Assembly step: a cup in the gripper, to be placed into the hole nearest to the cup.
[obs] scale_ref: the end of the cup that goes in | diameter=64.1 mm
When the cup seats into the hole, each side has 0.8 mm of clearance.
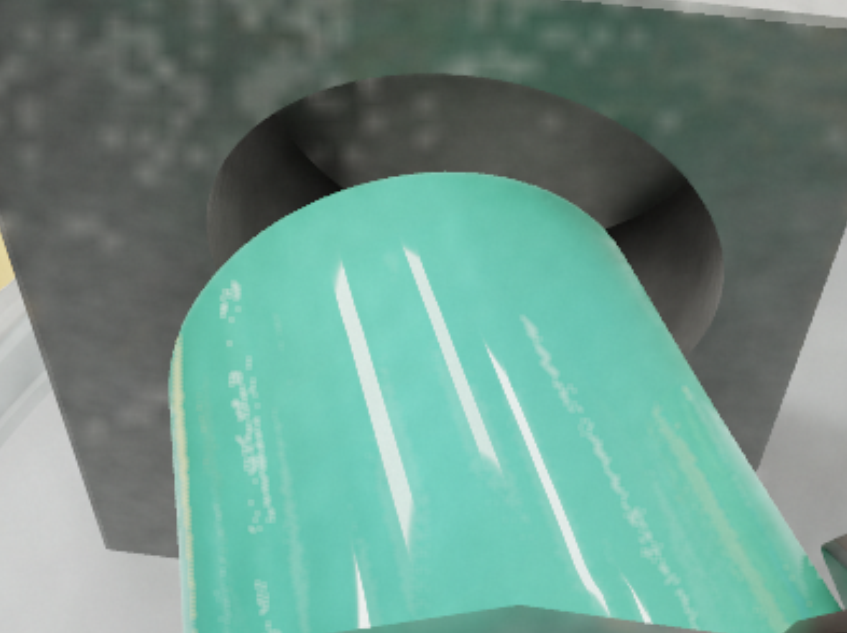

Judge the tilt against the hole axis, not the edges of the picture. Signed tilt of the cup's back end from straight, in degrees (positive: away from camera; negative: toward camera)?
-8°
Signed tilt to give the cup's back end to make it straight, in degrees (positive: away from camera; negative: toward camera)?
+8°
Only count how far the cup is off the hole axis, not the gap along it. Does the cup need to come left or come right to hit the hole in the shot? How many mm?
Right, 6.0 mm
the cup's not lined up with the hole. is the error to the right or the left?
to the left
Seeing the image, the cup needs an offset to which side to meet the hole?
The right
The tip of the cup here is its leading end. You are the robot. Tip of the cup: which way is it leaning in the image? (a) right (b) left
b
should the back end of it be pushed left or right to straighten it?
left
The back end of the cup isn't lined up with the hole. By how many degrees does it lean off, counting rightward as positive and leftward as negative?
+20°
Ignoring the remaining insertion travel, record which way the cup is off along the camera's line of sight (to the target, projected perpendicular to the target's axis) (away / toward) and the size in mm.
Away, 1.4 mm
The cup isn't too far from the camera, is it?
Yes, it is.
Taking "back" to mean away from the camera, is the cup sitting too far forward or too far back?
too far back
